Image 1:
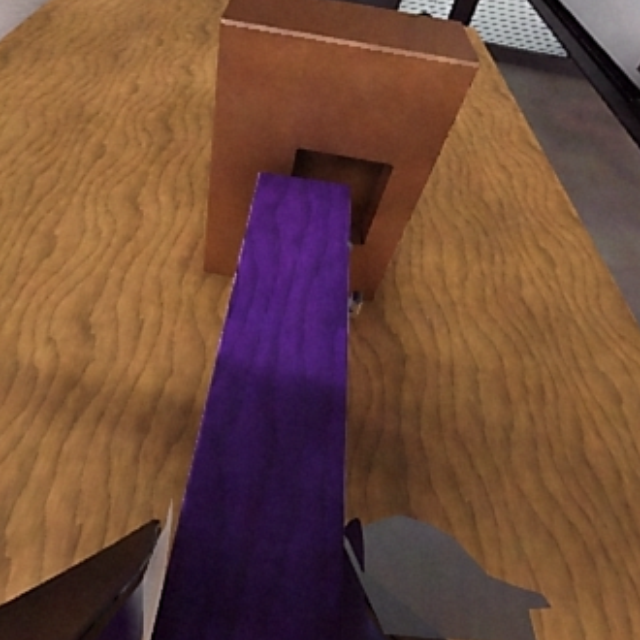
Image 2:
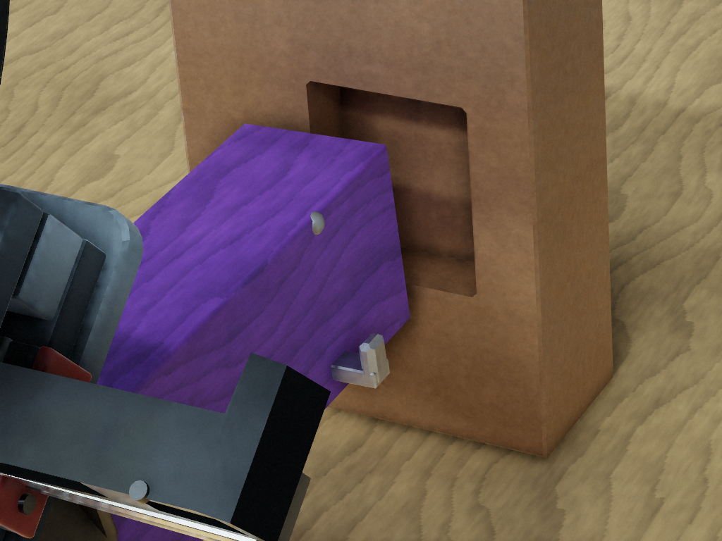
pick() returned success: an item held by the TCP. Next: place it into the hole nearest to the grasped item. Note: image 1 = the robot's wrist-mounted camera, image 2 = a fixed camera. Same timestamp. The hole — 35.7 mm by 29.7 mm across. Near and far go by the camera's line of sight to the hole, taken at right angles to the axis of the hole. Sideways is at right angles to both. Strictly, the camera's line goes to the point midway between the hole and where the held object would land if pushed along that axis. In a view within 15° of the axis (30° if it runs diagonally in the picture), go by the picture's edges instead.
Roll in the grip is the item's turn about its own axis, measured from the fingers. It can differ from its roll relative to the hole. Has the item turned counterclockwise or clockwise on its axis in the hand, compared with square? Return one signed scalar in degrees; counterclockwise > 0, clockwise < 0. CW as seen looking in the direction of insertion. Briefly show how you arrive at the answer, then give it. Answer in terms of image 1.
Across its leading end, its midline runs from (255, 210) to (340, 223)
Square in the fingers, that would run from (255, 208) to (340, 224)
So it's rolled about 3° counterclockwise
=> 3

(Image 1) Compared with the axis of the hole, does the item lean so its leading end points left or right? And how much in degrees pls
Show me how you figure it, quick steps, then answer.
Leading end at (298, 216)
50 mm back along its center line: (280, 353)
If it were straight, that would be at (284, 350)
The difference has a component of 4.3 px left
At about 3.98 px/mm, that's 4.3 / 3.98 = 1.1 mm
Its tail end leans asin(1.1 / 50) = 1° that way, so its leading end points right
=> Right, 1 deg

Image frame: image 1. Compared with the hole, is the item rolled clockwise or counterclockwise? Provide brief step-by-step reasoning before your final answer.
Across its leading end, its midline runs from (255, 210) to (340, 223)
Matched to the hole, that would run from (255, 208) to (340, 224)
So it's rolled about 3° counterclockwise
=> Counterclockwise

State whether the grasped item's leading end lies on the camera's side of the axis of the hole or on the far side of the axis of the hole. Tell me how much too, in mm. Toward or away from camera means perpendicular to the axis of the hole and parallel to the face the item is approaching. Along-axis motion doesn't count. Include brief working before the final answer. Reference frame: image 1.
Image 1: leading end at (298, 216), hole at (332, 200)
Image 2: leading end at (328, 220), hole at (391, 189)
Let g be the gap along the axis, d the offset away from image 1's camera, and s the offset to the right in image 1
s ≈ -10.8 mm
In image 1 it looks 5.5 mm out along the axis: 0.65 g + 0.76 d + 0.04 s = 5.5
In image 2 it looks -3.7 mm across the axis (down is positive): 0.78 d + 0.63 s = -3.7
Solving: g = 4.5 mm, d = 4.0 mm
=> Far side, 4.0 mm

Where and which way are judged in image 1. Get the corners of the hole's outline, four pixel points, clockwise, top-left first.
(296, 147), (394, 164), (363, 245), (279, 231)

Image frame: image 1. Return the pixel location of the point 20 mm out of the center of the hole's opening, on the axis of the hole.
(331, 244)

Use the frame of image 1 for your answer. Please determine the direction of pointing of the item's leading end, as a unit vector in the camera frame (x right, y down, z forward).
[0.14, -0.68, 0.72]

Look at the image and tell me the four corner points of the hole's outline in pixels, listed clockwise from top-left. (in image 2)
(305, 80), (466, 108), (476, 298), (322, 266)

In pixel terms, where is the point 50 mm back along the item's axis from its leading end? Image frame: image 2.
(170, 374)

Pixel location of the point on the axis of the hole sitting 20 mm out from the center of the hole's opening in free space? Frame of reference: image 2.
(334, 245)

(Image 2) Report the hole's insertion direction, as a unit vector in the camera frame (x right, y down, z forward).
[0.47, -0.47, 0.75]

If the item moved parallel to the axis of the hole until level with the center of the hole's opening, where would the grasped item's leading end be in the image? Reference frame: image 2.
(341, 208)

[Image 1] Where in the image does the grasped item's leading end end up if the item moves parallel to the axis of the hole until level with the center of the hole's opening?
(298, 207)

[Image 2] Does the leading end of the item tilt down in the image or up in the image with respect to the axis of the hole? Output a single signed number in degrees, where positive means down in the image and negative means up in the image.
-1
